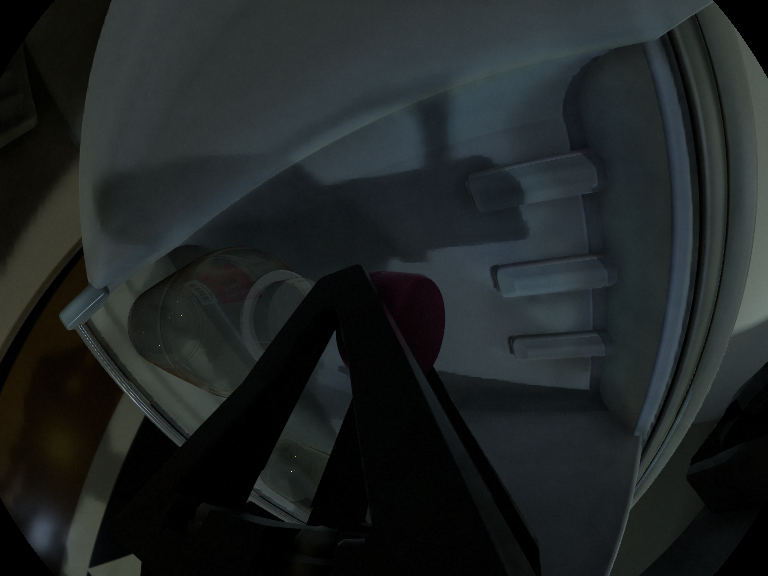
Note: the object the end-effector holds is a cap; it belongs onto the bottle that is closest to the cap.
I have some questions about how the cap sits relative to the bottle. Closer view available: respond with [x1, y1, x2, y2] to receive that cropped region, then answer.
[240, 200, 530, 490]
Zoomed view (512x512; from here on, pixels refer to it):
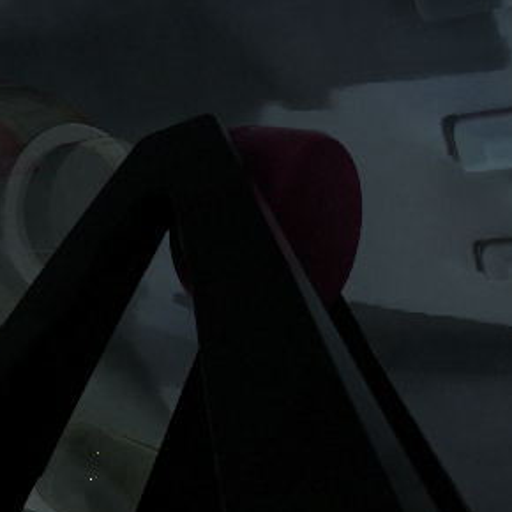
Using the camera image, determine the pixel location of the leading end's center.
(235, 218)
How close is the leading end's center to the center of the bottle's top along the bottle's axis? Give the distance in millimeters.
15.3 mm
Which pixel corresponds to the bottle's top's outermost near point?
(49, 212)
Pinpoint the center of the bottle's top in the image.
(113, 211)
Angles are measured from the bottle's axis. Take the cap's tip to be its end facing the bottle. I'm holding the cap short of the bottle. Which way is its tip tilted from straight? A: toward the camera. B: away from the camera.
B
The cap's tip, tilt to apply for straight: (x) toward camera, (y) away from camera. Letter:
x
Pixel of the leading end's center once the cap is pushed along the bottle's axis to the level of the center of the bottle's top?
(169, 220)
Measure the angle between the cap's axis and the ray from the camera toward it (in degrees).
52°
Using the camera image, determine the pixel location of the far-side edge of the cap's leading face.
(287, 215)
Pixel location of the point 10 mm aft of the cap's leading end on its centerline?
(285, 228)
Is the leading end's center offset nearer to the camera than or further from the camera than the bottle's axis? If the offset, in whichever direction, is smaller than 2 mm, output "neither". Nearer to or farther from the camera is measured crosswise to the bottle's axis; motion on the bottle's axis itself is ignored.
Further
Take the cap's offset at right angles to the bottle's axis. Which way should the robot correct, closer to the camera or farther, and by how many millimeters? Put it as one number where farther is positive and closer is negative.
-13.1 mm
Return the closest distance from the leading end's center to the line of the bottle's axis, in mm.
13.3 mm
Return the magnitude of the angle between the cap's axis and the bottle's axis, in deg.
11°
